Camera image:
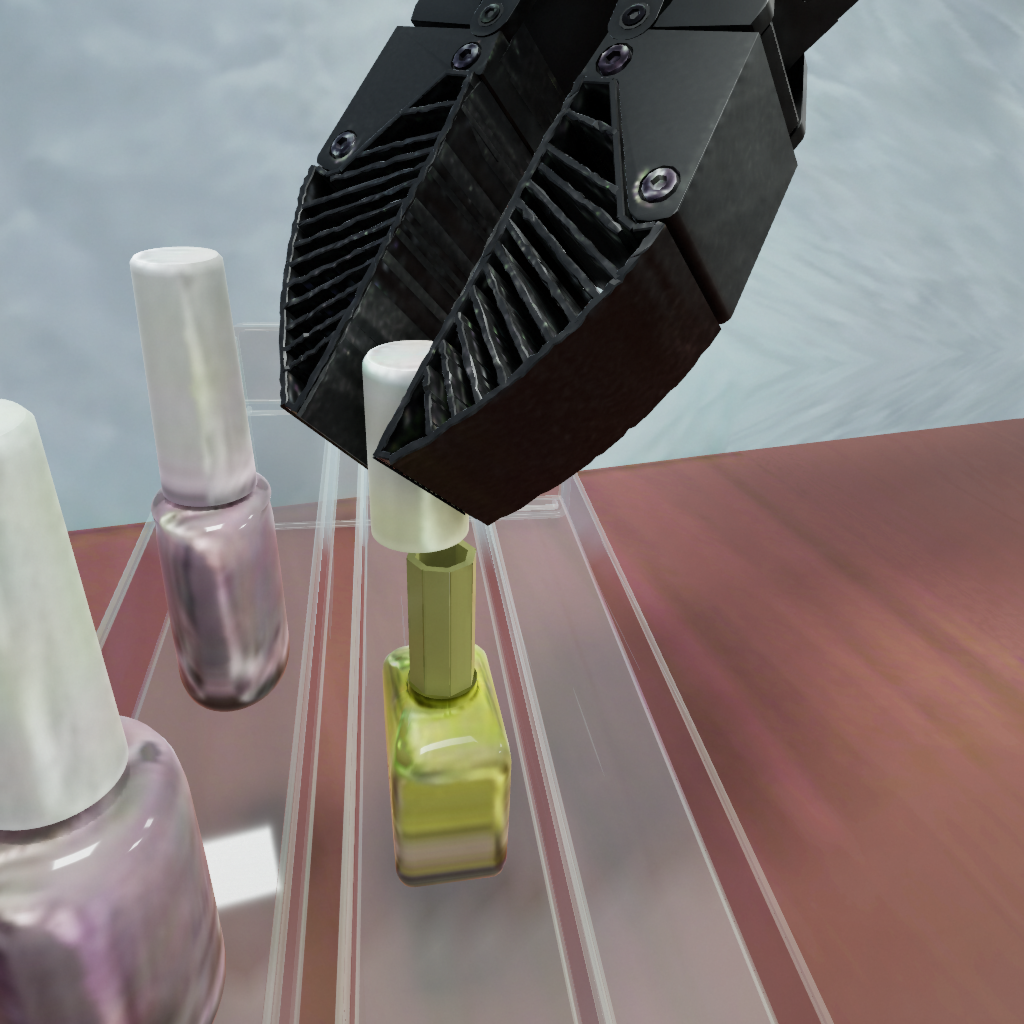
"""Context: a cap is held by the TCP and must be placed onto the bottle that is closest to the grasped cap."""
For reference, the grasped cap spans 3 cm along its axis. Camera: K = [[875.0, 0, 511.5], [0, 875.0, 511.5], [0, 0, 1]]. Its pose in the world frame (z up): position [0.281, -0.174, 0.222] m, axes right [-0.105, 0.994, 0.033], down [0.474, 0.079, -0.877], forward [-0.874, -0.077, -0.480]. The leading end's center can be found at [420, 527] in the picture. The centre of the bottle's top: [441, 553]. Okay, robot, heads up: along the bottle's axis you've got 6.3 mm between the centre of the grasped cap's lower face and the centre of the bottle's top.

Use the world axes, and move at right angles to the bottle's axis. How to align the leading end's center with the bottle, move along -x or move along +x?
-x
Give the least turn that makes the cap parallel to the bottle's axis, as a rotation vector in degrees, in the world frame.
[-1, 0, 0]
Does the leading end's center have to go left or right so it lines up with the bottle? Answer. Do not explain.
Right
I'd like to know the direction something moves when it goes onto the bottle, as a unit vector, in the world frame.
[0.00, 0.00, -1.00]
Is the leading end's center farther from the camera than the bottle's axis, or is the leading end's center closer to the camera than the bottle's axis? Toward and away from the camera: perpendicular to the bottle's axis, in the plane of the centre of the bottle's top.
Closer
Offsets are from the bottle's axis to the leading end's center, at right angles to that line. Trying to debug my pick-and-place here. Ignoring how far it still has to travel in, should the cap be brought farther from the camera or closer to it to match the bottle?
Farther
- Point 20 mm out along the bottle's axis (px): [440, 448]
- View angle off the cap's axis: 60 degrees
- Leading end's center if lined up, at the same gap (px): [441, 521]
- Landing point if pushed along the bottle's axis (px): [421, 560]
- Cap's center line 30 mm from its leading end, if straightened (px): [416, 354]
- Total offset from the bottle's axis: 4.1 mm
